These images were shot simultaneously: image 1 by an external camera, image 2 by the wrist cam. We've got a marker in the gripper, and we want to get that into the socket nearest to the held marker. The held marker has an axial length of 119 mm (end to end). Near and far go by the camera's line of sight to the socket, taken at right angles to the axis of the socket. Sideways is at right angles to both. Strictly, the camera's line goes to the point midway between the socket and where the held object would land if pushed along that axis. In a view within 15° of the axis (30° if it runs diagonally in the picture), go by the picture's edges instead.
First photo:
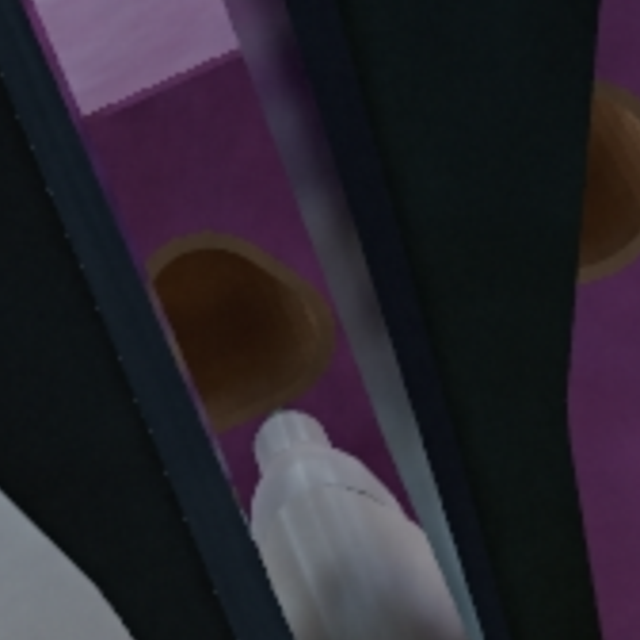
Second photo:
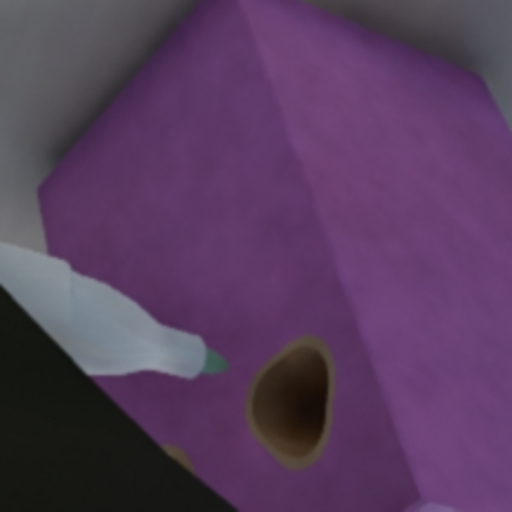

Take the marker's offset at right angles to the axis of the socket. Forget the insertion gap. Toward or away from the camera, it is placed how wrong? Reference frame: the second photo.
Too far away from the camera

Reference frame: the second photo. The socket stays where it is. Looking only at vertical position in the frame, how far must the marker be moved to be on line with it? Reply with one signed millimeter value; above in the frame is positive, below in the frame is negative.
-2 mm

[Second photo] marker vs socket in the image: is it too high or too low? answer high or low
high
